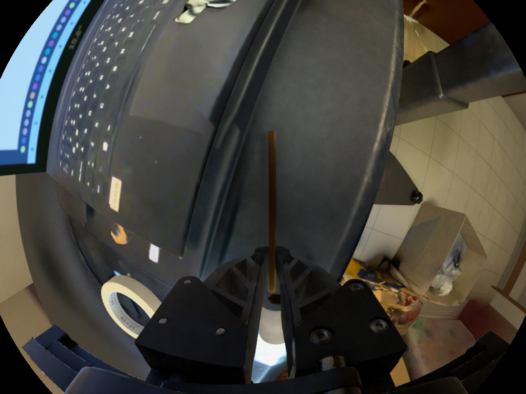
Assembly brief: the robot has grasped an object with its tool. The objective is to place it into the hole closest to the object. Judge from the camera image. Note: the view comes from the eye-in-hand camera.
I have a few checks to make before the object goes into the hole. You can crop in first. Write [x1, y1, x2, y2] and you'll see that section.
[230, 240, 330, 340]
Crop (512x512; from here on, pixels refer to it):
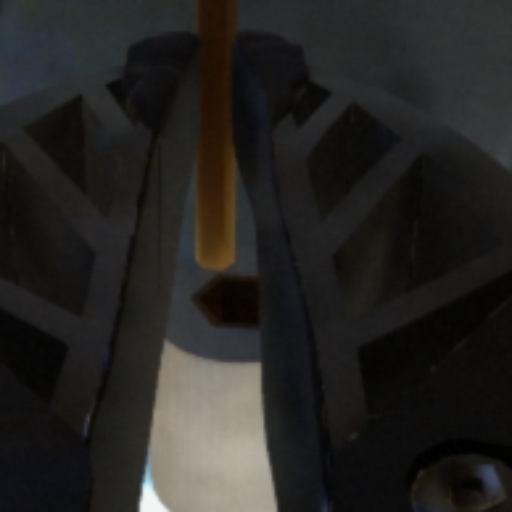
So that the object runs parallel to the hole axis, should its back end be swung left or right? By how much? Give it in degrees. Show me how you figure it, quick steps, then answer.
Leading end at [215, 260]
30 mm back along its center line: [216, 36]
If it were straight, that would be at [216, 48]
The difference has a component of 0.2 px right
At about 8.82 px/mm, that's 0.2 / 8.82 = 0.0 mm
Its back end leans asin(0.0 / 30) = 0° that way
Final answer: 0°
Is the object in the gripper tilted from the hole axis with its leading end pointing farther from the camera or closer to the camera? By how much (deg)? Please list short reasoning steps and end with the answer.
If it were straight, the object would be seen about 53° from end-on
It's seen about 60° from end-on
Its back end leans 60 - 53 = 7° farther from the camera, so its leading end points closer to the camera
Final answer: 7° closer
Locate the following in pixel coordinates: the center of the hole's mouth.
[241, 301]
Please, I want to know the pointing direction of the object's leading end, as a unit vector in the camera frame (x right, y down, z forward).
[0.01, 1.00, 0.05]
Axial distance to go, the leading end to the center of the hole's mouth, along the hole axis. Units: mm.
8.1 mm
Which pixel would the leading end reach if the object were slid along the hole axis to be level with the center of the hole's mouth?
[214, 309]
